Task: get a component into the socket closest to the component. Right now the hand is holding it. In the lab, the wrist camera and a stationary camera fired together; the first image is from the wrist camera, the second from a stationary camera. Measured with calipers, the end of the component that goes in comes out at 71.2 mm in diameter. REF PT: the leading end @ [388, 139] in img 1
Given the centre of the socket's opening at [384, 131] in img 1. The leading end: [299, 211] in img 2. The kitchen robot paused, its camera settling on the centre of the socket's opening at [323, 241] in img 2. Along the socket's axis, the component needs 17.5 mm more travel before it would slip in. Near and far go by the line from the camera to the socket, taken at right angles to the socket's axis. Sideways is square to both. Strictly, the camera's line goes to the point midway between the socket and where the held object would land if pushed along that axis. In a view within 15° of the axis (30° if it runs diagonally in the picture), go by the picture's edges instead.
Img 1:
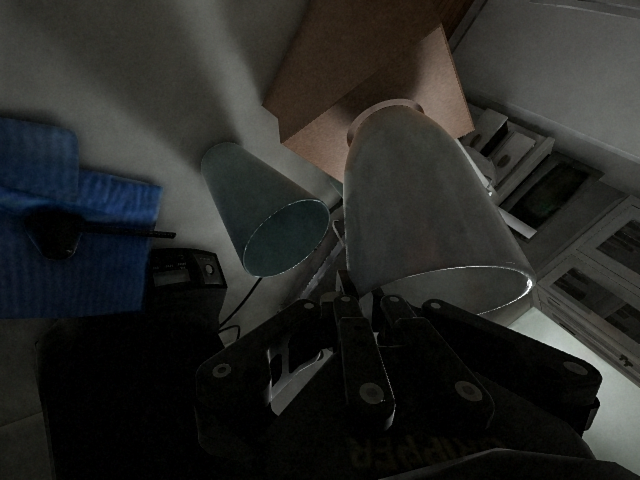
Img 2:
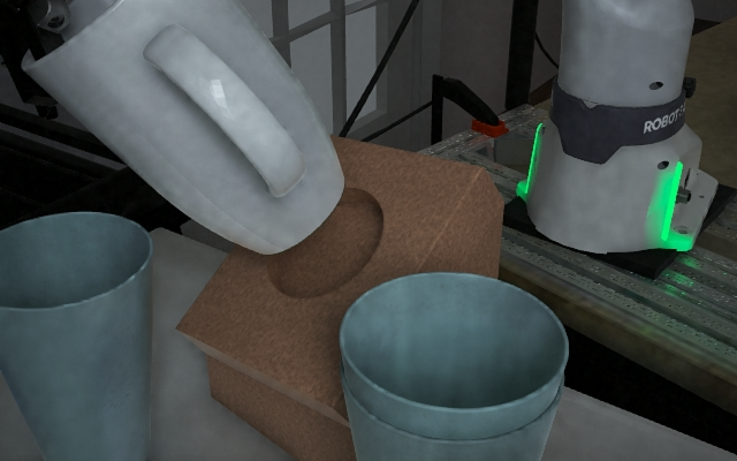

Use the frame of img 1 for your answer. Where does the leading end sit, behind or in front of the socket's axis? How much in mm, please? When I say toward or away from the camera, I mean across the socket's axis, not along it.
in front, 11 mm

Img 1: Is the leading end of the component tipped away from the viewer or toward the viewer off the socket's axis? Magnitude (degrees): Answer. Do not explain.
away, 13.2°

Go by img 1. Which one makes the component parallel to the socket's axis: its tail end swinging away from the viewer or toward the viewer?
away

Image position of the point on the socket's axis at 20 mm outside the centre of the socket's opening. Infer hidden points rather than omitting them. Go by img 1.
[389, 149]

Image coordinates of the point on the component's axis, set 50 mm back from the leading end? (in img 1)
[400, 180]

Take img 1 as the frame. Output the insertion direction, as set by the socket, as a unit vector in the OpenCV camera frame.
[-0.13, -0.93, 0.34]

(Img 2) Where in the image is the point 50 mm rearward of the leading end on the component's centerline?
[238, 145]

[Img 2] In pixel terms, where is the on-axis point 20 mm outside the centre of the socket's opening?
[305, 219]

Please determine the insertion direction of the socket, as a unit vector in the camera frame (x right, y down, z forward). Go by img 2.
[0.46, 0.57, 0.68]

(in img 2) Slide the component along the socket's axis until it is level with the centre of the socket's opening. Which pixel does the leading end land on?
[315, 230]

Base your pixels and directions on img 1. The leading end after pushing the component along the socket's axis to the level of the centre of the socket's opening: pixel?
[384, 123]

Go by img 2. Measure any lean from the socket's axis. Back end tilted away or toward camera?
away

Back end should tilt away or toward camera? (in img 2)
toward

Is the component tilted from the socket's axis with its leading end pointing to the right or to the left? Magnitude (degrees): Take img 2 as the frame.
right, 0.9°

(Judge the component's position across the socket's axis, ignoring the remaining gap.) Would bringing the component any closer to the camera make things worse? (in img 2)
No

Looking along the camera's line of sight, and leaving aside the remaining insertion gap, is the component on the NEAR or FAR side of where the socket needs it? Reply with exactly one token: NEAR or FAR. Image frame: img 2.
FAR
